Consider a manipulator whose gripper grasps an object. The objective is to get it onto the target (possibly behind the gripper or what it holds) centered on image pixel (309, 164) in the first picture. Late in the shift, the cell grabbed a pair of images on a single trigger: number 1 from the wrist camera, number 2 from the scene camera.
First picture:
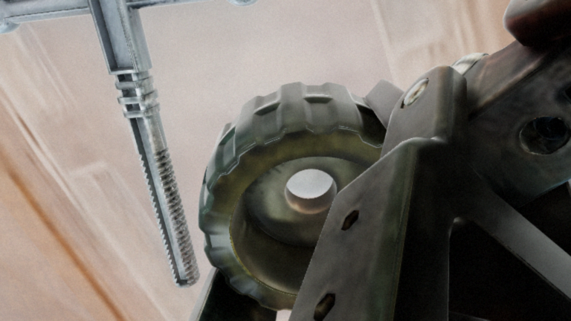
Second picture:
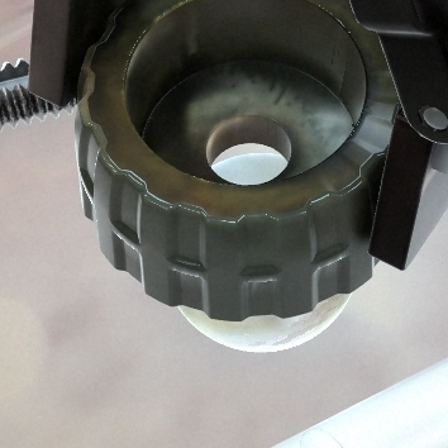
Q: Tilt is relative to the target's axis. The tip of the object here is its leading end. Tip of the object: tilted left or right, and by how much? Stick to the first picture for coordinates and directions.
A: Left by 5°

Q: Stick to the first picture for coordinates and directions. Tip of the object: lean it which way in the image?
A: Right

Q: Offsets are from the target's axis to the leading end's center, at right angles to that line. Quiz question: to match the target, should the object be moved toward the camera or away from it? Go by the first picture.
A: Toward it

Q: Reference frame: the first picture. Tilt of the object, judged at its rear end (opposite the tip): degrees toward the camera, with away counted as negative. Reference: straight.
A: -4°
